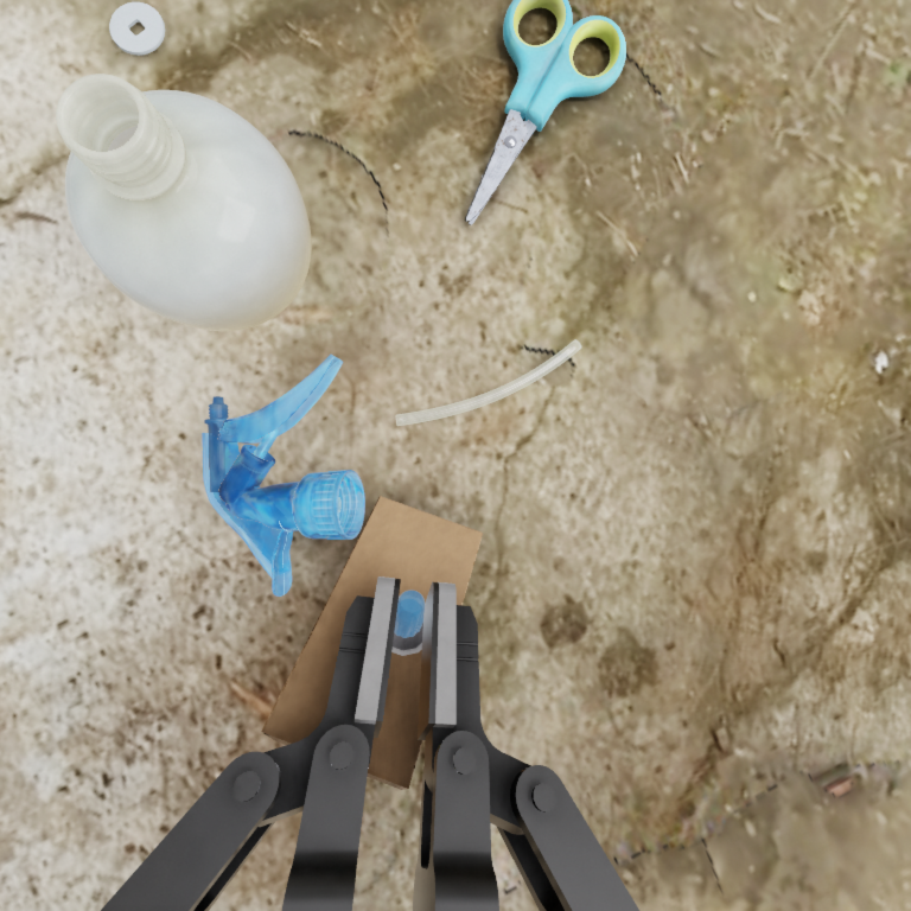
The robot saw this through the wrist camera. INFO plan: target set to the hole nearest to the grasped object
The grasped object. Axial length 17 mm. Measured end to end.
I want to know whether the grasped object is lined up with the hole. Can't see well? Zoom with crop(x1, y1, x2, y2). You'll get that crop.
crop(360, 560, 480, 680)
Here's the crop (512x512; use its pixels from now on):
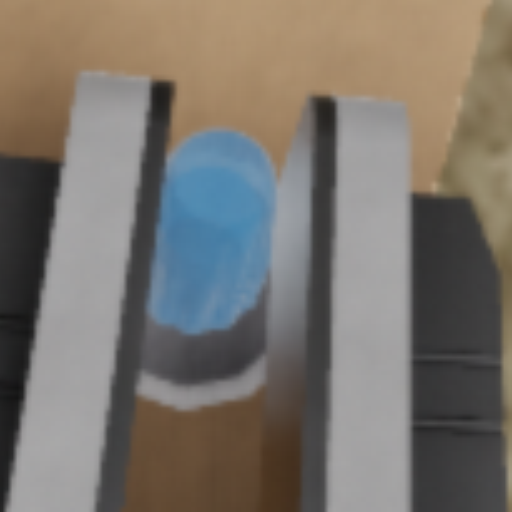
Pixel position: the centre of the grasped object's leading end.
(197, 265)
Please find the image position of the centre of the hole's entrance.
(194, 274)
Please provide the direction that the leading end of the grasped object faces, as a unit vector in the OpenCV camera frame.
[-0.19, 0.66, 0.73]
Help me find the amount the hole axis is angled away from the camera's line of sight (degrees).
17
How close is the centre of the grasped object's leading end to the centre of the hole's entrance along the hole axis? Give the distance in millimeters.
3.3 mm
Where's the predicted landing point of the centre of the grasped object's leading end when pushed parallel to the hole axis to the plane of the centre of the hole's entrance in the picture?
(193, 277)
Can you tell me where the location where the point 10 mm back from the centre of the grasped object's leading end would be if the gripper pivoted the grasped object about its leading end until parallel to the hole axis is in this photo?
(208, 224)
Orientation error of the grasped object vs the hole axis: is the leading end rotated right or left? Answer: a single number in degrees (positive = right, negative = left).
0
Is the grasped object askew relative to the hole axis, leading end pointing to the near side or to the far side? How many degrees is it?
5° to the near side
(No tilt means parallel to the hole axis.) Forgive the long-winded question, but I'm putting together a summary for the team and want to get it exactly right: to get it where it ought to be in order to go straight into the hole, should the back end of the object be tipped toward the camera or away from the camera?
Toward
